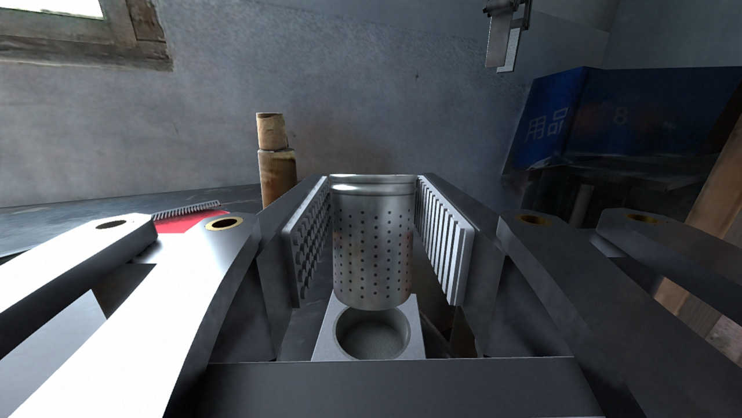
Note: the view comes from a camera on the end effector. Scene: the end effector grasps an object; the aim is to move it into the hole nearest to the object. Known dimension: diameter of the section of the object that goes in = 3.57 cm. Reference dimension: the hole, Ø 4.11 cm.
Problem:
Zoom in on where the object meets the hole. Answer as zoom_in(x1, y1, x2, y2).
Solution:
zoom_in(210, 68, 560, 418)
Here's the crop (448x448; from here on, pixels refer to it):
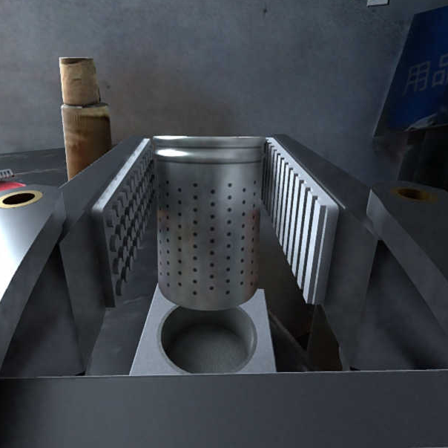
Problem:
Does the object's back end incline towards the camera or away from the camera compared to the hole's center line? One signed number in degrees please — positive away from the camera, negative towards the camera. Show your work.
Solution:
If it were straight, the object would be seen about 49° from end-on
It's seen about 63° from end-on
Its back end leans 63 - 49 = 14° away from the camera, so its leading end points towards the camera
Answer: 14
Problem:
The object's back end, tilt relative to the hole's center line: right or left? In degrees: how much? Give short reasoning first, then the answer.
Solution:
Leading end at (207, 286)
50 mm back along its center line: (209, 147)
If it were straight, that would be at (210, 154)
The difference has a component of 1.4 px left
At about 3.11 px/mm, that's 1.4 / 3.11 = 0.5 mm
Its back end leans asin(0.5 / 50) = 1° that way, so its leading end points right
Answer: 1 degree left
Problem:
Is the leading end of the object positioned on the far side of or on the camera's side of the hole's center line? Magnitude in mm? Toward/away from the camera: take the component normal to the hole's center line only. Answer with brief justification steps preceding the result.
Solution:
Leading end at (207, 286), hole at (207, 331)
Gap along the axis ≈ 37.0 mm
Pushed straight in, it lands at (206, 358)
Its miss has a component of 26.8 px towards the camera
Scale that way ≈ 2.02 px/mm
Offset = 26.8 / 2.02 = 13.3 mm
Answer: 13.3 mm to the camera's side
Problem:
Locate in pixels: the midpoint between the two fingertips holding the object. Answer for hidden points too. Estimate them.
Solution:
(208, 169)
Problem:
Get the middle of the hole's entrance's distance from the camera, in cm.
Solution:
15.4 cm
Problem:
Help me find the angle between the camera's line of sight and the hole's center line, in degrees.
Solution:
42
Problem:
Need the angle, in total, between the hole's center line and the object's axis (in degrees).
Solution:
14
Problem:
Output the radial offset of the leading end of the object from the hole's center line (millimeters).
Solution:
13.2
